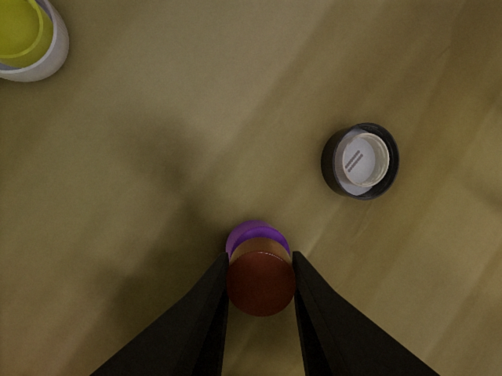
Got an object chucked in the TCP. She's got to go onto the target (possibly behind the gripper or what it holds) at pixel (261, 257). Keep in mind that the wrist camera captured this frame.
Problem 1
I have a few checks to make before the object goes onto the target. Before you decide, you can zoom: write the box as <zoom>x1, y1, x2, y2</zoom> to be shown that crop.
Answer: <zoom>190, 190, 320, 320</zoom>
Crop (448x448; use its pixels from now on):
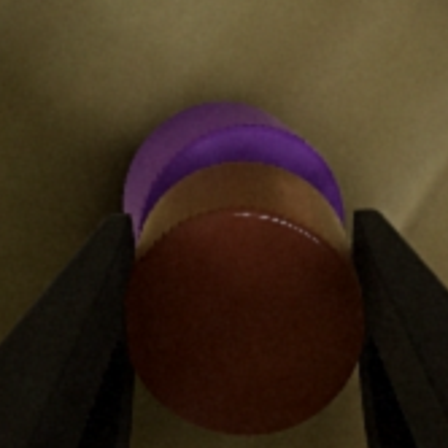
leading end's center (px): (243, 262)
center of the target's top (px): (245, 231)
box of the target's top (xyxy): [139, 125, 345, 335]
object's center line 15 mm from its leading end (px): (242, 318)
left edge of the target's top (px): (138, 240)
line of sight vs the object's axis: 25.4°
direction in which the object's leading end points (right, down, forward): [0.04, -0.13, 0.99]
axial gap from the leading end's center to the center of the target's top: 5.7 mm
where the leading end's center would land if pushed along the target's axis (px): (232, 247)
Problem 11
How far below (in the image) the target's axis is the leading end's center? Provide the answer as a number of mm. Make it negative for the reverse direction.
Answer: 2.3
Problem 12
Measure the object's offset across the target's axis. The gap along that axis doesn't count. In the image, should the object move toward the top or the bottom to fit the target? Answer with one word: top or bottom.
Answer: top
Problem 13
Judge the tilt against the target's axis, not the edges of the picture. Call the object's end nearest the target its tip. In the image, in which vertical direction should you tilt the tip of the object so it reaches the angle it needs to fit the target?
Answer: Down
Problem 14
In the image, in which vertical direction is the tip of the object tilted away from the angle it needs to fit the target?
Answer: Up
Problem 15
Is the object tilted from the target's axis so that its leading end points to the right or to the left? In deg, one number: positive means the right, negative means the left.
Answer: 15.4
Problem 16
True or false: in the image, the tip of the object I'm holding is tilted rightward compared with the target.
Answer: True
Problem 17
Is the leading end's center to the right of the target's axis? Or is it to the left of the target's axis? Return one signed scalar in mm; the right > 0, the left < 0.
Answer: -1.9
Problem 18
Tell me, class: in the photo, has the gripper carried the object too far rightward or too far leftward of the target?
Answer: It has carried it too far leftward.
